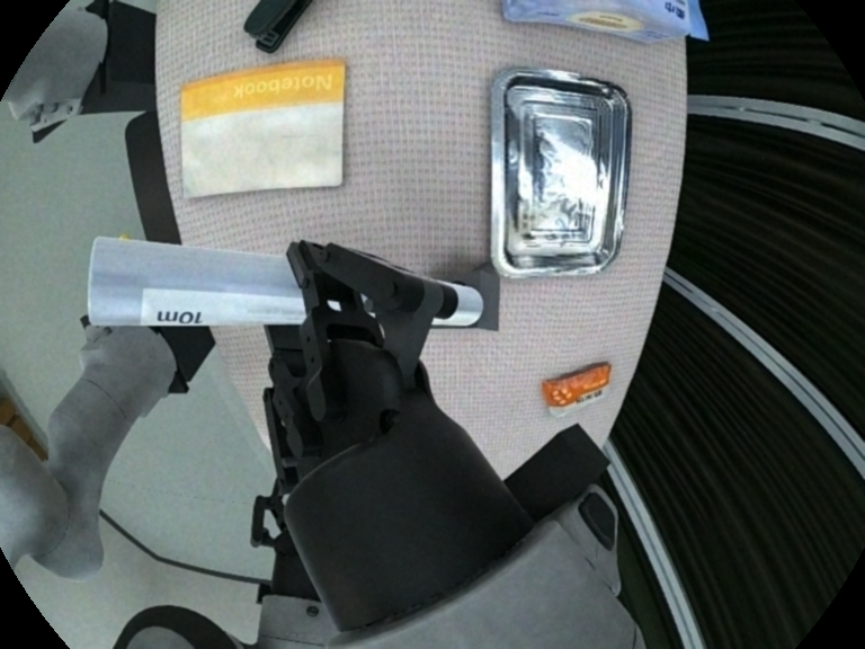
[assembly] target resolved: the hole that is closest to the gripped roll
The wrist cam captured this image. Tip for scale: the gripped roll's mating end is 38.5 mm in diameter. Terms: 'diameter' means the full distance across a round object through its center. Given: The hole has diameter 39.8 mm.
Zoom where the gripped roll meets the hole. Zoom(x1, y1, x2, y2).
zoom(410, 240, 530, 360)
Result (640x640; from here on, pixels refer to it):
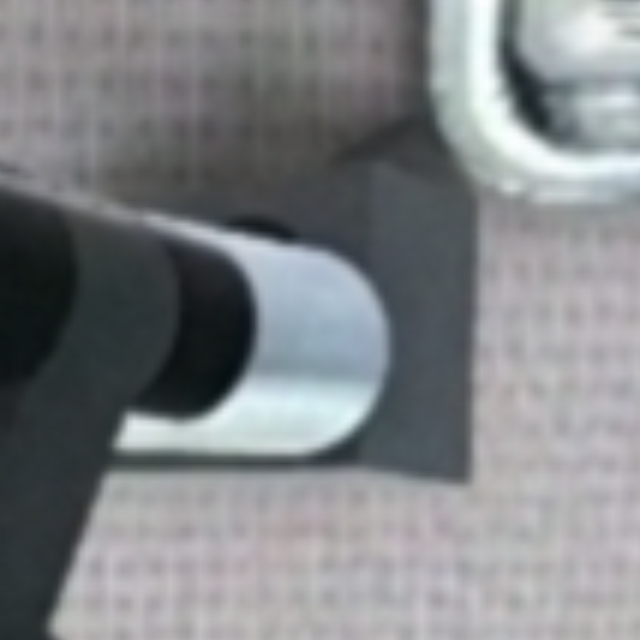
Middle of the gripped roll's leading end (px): (301,351)
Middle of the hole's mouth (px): (241,313)
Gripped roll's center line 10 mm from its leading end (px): (274,348)
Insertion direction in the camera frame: [0.68, 0.10, 0.73]
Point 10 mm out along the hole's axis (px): (209,305)
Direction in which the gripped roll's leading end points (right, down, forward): [0.59, 0.00, 0.81]
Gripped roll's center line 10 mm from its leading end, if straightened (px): (269,343)
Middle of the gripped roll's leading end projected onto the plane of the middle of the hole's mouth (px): (331,358)
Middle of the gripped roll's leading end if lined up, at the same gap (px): (211,305)
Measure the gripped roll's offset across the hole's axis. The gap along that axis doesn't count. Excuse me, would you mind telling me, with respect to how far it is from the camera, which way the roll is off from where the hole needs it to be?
Too near the camera
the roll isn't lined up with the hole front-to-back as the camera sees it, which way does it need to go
back, away from the camera
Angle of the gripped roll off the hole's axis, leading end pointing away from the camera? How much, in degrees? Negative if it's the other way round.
8
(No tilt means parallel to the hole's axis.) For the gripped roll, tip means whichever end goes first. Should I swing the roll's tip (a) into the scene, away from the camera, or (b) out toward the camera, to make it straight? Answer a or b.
b
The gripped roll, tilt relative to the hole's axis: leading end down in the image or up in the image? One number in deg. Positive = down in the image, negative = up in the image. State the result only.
-4
